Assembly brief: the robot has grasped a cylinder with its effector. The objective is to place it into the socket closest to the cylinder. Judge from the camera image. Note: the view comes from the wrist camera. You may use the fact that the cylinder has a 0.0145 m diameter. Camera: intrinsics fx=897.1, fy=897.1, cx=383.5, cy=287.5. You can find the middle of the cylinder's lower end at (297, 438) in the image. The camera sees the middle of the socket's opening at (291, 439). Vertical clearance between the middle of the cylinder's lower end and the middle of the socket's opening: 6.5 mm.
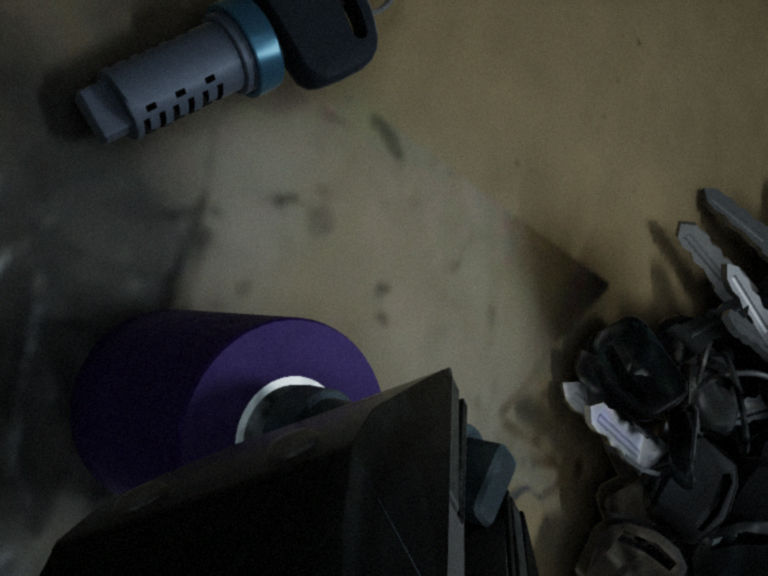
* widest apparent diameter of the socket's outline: 111 px
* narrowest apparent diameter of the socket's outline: 91 px
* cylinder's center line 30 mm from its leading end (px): (490, 484)
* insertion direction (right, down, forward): [-0.61, -0.01, 0.79]
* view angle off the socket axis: 33°
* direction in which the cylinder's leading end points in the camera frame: [-0.79, -0.07, 0.61]
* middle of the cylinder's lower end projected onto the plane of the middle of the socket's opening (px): (273, 431)
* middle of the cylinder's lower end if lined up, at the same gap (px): (316, 446)
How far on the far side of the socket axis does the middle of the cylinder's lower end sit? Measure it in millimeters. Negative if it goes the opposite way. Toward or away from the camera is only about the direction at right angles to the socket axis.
-3.3
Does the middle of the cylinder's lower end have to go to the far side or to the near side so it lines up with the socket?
far side
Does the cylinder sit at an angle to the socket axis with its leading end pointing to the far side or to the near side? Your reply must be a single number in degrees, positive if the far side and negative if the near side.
-15
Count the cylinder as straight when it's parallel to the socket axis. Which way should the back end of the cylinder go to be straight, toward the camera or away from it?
Toward the camera, by 15°.
